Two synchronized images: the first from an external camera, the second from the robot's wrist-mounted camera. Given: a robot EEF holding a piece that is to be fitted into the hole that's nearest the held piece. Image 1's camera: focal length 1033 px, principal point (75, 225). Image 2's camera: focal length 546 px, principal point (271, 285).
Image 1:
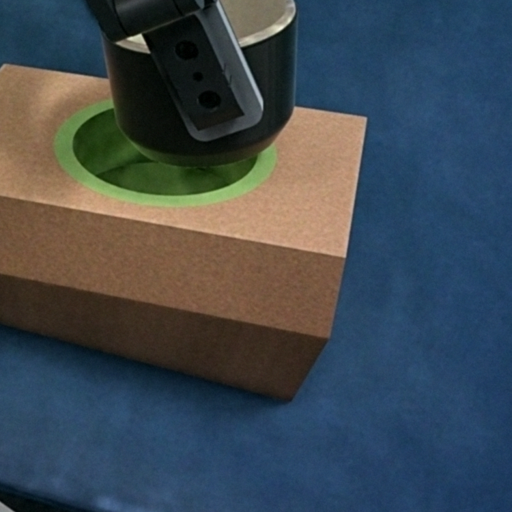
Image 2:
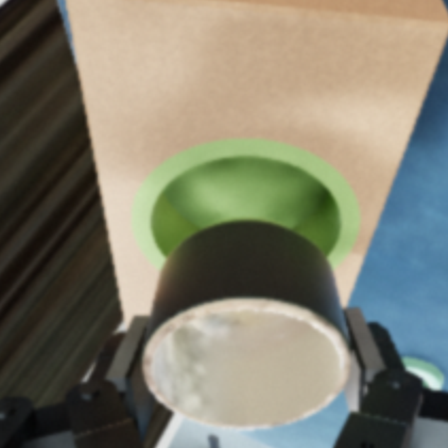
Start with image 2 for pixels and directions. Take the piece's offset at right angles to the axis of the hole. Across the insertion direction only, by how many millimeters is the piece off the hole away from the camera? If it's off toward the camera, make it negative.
+13.0 mm
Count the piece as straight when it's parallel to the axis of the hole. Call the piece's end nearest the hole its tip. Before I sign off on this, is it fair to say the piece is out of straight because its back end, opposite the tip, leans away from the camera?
No
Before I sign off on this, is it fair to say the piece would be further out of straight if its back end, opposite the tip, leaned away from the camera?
No
